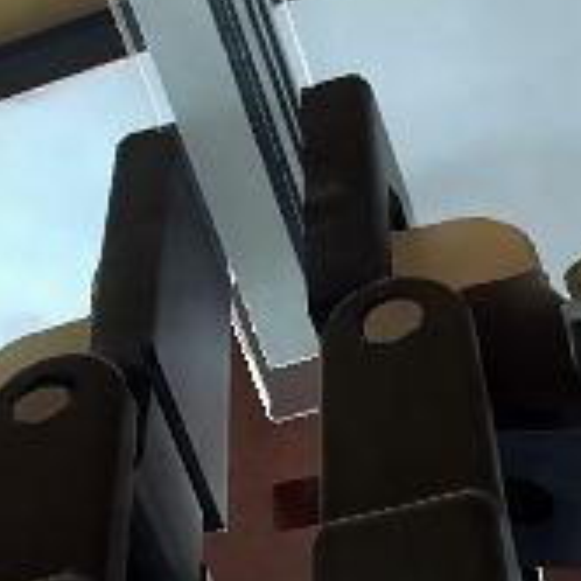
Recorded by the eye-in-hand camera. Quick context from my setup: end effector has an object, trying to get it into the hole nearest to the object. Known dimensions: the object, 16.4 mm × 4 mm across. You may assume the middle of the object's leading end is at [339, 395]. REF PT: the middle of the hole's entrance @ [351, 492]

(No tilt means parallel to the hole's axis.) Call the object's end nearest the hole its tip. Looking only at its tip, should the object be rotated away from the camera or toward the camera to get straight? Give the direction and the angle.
Away from the camera, 16°

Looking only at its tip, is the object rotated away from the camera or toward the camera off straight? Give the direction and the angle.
Toward the camera, 16°

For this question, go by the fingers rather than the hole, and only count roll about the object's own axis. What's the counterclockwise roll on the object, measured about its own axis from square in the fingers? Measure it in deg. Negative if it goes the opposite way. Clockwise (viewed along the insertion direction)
2

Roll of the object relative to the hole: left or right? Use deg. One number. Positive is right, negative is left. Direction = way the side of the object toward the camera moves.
1

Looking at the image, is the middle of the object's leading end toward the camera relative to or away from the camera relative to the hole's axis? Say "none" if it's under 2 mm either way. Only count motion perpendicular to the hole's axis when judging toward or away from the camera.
Away

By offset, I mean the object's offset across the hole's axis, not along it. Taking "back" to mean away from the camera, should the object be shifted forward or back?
forward

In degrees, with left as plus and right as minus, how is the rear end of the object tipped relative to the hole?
+2°

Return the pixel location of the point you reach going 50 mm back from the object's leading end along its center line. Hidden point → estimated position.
[207, 24]

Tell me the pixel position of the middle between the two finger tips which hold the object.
[267, 183]

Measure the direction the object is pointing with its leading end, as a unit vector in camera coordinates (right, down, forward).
[0.25, 0.87, 0.43]

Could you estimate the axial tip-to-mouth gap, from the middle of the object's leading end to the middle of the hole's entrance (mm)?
6.8 mm

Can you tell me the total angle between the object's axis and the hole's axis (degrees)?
16°
